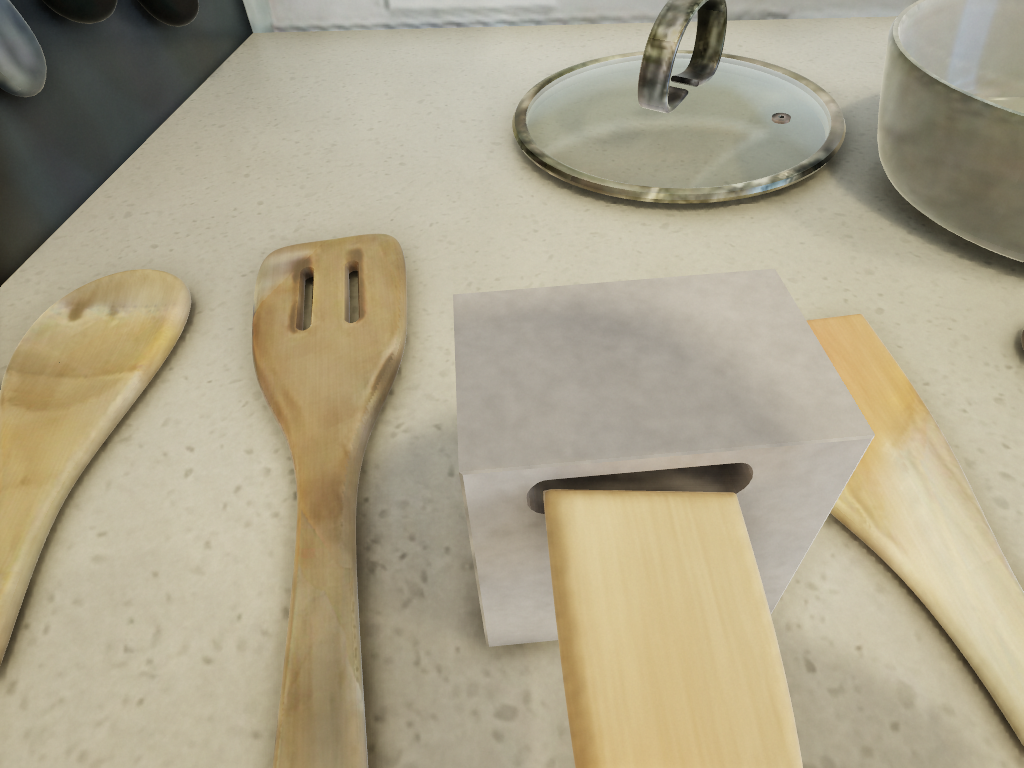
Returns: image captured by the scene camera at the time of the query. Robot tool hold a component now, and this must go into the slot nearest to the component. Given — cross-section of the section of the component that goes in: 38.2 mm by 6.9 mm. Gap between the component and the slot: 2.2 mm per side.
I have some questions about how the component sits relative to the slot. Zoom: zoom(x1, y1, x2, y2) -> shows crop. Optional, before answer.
zoom(430, 348, 850, 768)
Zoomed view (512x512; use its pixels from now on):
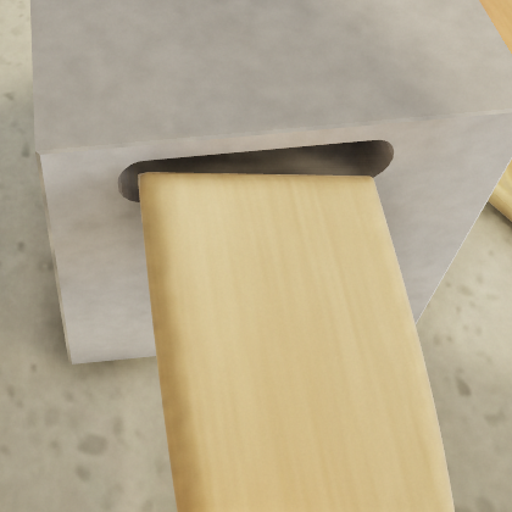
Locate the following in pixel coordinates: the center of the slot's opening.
[255, 172]
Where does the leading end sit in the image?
[257, 175]
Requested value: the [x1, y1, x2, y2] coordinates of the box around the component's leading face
[133, 165, 377, 185]
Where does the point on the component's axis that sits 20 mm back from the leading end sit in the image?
[286, 307]
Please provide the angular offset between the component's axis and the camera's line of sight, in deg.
66 deg
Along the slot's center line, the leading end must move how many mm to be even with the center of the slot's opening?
0.7 mm
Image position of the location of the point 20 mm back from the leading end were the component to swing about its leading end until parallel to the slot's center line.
[290, 299]
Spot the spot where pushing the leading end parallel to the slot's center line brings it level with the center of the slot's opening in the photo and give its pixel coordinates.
[256, 172]
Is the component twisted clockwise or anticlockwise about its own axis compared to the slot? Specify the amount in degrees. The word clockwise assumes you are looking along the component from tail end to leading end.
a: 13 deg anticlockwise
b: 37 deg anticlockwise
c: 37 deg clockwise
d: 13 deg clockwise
d
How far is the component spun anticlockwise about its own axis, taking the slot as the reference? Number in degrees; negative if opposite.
-13
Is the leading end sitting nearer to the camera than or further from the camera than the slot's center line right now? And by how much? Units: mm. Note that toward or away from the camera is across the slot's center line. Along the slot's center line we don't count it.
Further, 0.2 mm
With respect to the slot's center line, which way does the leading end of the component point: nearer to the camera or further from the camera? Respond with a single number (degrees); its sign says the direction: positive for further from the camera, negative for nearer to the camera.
-8
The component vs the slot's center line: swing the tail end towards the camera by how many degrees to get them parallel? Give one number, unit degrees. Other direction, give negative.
8
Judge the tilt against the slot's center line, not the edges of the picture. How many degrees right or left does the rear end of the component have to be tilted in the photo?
2° right.
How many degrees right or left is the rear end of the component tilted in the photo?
2° left.
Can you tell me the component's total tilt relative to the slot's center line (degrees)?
8 deg
